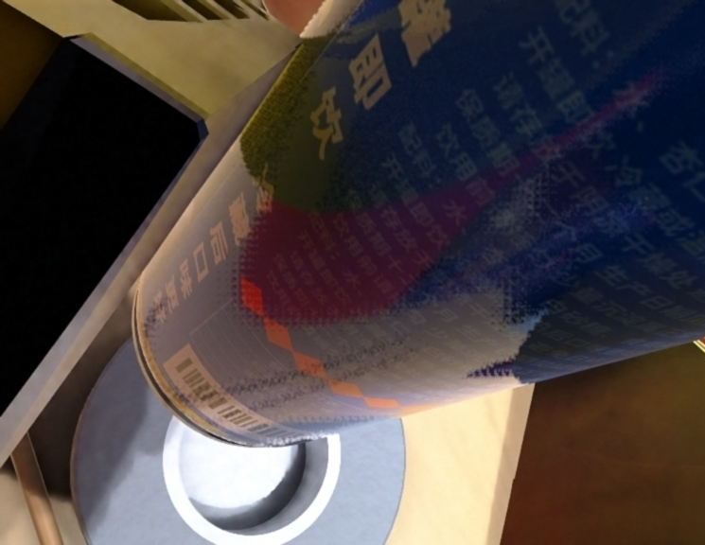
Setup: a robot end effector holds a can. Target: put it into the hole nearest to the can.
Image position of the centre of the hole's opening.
x=256, y=453
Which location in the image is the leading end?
x=254, y=325
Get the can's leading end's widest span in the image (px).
240 px
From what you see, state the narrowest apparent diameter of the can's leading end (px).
219 px
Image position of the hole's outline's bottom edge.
x=253, y=535
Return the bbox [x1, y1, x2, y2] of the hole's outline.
[178, 376, 328, 535]
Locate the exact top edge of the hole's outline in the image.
x=259, y=375
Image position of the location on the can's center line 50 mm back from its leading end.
x=373, y=242
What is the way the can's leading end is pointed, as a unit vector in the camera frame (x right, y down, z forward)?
[-0.49, 0.31, 0.82]
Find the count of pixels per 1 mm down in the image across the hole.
3.0
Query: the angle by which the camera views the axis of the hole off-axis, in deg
16 degrees
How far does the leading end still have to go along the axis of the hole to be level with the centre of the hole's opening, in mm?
101.3 mm
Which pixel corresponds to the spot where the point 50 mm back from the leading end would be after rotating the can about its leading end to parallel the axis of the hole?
x=346, y=260
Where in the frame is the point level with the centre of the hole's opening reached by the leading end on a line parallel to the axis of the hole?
x=174, y=381
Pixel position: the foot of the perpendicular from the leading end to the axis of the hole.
x=382, y=441
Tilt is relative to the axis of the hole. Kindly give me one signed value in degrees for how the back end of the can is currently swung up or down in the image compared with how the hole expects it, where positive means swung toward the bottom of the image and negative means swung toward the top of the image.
-4°
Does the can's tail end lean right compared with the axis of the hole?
yes
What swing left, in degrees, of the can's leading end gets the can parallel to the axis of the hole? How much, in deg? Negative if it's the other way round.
-5
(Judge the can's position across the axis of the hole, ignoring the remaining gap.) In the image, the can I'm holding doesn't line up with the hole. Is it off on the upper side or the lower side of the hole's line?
upper
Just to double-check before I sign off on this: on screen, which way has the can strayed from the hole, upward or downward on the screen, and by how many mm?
Upward, 23.2 mm
